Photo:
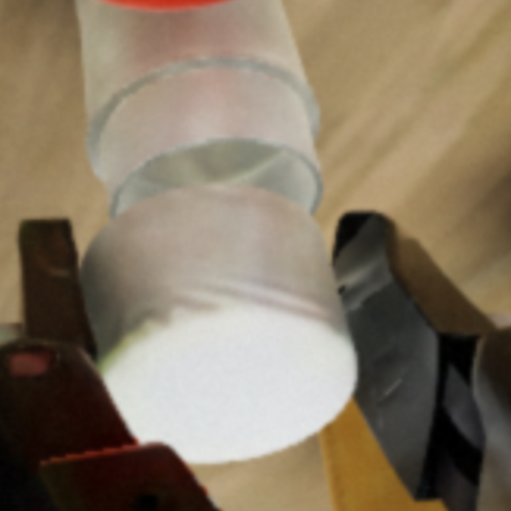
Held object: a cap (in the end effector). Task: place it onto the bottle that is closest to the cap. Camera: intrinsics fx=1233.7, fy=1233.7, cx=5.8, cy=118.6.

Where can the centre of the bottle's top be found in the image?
[215, 206]
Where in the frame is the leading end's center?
[201, 269]
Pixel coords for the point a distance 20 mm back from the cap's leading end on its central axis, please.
[227, 396]
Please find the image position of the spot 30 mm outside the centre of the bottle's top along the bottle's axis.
[251, 403]
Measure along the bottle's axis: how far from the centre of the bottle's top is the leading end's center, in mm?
10 mm
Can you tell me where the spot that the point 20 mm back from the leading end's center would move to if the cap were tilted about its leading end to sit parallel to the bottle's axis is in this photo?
[224, 405]
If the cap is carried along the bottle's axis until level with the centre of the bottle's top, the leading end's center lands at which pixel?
[192, 210]
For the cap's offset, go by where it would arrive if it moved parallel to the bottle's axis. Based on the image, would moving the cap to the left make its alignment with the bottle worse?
Yes
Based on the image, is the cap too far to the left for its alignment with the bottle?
Yes
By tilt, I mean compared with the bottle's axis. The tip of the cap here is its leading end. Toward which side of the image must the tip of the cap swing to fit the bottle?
Right
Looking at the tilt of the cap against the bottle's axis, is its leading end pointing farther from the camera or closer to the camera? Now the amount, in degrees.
Farther, 6°
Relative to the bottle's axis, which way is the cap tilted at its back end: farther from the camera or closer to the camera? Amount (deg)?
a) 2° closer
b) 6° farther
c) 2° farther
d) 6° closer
d
